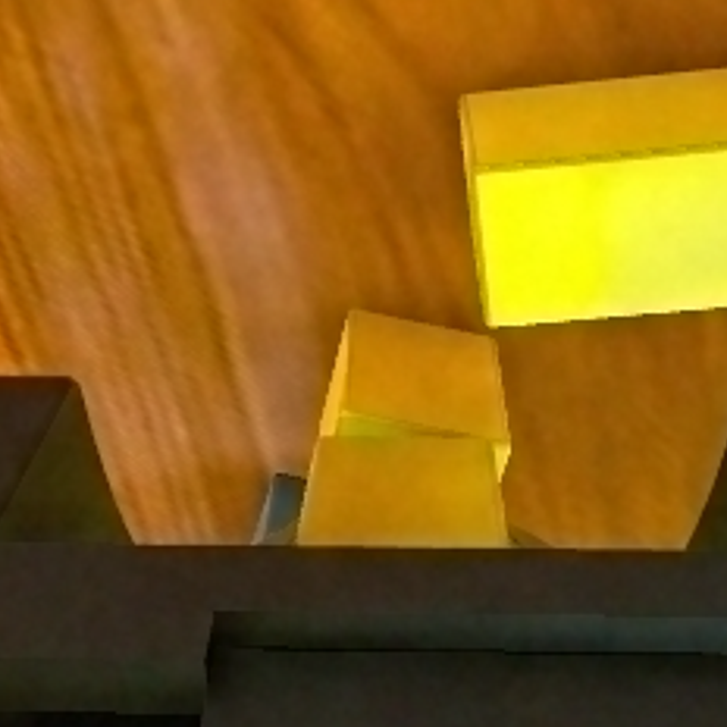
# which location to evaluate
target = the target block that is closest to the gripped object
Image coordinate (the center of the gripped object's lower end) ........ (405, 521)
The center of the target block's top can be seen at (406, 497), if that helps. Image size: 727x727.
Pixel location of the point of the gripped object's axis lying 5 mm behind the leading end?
(405, 541)
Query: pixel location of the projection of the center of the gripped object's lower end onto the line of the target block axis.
(406, 522)
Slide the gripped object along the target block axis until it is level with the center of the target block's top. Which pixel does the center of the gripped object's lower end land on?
(405, 496)
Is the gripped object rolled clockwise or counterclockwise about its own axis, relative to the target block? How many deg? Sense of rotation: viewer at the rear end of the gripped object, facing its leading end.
Counterclockwise, 14 degrees
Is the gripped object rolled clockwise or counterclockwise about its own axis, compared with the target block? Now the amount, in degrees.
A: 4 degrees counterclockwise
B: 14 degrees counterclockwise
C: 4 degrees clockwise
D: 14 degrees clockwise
B
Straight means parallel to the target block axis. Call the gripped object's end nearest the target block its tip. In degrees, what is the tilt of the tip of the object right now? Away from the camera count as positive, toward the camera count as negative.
+13°
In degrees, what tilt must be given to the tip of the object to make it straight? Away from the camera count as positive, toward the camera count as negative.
-13°
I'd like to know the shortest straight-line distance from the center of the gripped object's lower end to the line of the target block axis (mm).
0.3 mm
